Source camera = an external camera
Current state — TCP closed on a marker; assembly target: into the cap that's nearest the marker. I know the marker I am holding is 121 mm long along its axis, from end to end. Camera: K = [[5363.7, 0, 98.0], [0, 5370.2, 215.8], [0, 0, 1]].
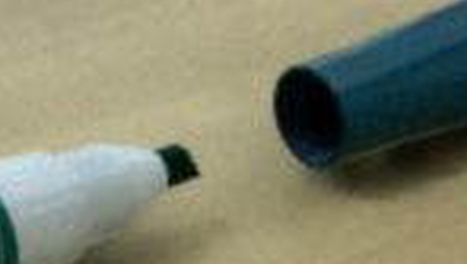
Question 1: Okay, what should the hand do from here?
It's lined up and straight, so guide it straight in.
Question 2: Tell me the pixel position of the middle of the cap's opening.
(309, 117)
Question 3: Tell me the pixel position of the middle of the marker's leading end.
(195, 163)
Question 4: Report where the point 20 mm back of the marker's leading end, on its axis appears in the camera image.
(80, 204)
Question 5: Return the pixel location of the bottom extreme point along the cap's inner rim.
(325, 163)
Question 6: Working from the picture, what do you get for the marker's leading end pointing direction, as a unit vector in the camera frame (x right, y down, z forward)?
[0.76, -0.27, 0.60]
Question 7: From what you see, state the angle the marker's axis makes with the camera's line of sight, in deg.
52
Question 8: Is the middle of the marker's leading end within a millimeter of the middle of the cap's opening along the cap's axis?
No
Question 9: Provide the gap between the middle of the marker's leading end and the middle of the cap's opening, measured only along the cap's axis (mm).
19.3
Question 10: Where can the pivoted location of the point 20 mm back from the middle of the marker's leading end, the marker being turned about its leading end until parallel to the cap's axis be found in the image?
(79, 205)
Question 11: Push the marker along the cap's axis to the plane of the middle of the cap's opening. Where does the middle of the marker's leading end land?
(302, 125)
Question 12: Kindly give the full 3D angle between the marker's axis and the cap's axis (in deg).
0
